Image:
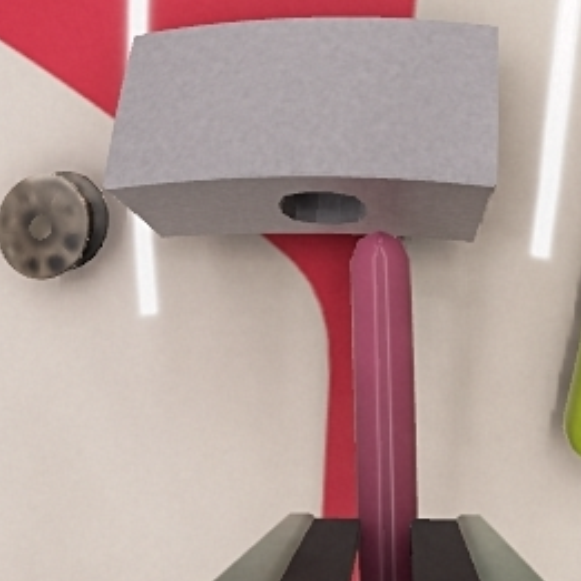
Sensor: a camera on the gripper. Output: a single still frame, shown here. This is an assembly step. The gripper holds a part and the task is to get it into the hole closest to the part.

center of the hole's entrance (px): (323, 208)
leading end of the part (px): (379, 233)
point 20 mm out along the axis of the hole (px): (314, 314)
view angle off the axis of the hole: 68 deg
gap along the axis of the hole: 5.7 mm
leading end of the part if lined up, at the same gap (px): (320, 237)
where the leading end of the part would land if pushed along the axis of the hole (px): (381, 203)
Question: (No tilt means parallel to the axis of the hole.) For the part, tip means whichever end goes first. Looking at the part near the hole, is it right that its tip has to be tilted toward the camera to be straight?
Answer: Yes
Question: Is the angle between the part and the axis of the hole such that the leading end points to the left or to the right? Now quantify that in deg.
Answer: 5 deg left
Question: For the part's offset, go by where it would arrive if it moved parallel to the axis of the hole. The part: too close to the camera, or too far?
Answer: Too close
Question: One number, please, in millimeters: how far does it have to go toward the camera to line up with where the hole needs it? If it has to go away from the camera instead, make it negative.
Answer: -4.3 mm
